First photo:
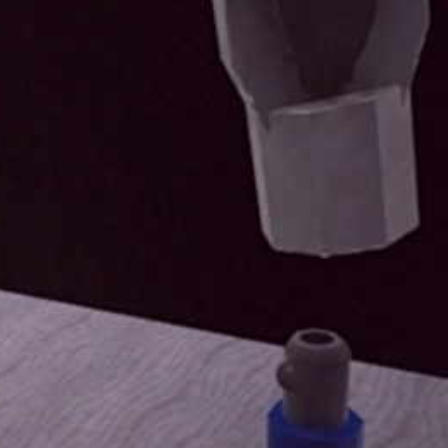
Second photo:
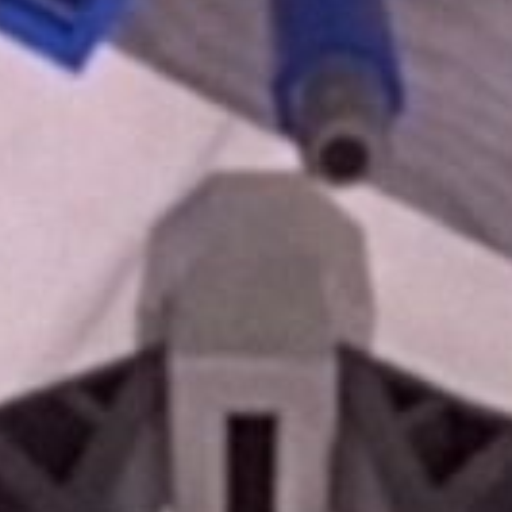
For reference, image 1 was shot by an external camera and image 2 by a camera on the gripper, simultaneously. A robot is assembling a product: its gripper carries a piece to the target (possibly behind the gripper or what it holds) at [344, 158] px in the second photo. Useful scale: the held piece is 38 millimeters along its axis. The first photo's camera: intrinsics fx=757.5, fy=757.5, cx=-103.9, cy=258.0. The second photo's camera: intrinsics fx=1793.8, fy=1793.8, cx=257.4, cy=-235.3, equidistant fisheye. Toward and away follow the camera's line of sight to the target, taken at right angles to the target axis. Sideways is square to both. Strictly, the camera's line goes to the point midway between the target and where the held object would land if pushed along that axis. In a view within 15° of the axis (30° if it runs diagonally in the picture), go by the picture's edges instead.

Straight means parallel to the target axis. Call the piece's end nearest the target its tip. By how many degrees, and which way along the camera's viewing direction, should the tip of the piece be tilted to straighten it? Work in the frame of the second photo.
6.7° toward the camera
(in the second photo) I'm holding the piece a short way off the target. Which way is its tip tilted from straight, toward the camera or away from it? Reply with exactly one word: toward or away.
away
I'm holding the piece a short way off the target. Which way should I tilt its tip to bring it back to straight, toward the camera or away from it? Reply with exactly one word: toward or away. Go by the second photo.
toward
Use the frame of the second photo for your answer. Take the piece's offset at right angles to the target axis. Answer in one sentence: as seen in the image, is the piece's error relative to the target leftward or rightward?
Its error is leftward.
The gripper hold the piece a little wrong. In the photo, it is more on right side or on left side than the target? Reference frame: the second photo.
Left side
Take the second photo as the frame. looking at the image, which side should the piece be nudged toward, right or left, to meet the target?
right
